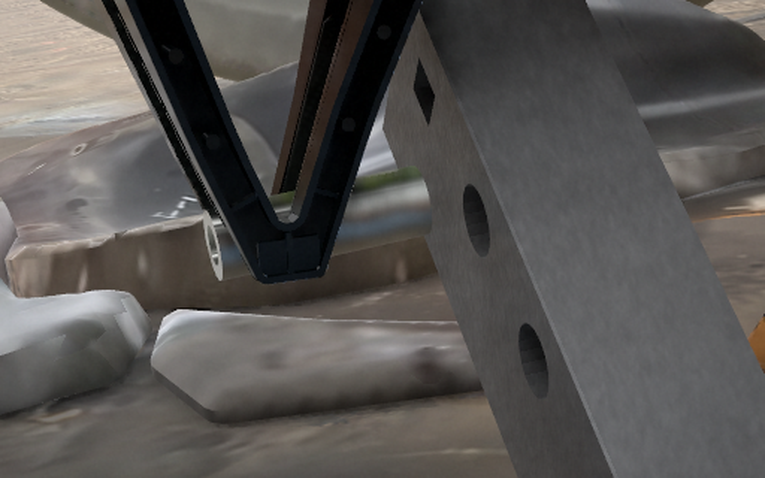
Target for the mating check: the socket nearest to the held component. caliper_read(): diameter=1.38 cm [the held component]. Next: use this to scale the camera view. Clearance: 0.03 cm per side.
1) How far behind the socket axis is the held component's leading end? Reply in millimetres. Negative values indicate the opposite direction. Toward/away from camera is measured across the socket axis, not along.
7.5
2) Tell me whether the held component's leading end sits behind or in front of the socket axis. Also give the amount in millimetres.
7.5 mm behind
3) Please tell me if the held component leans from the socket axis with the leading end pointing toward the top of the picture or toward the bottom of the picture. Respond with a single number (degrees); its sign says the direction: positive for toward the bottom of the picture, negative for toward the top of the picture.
-1
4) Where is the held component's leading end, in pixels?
(420, 200)
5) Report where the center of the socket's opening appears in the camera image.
(476, 220)
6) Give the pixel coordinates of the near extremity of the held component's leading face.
(429, 198)
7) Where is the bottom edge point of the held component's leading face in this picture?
(427, 235)
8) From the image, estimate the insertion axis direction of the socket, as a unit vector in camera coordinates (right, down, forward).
[0.95, -0.20, 0.25]
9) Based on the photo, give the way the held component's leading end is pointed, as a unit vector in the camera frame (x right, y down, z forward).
[0.95, -0.21, 0.24]
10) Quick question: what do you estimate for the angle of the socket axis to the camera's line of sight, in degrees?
73
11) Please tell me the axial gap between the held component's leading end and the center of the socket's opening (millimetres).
8.1
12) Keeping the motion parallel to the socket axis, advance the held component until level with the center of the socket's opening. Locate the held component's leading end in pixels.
(458, 192)
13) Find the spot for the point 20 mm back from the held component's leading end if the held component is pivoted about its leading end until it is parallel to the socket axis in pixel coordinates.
(322, 220)
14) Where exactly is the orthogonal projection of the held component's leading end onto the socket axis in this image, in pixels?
(436, 229)
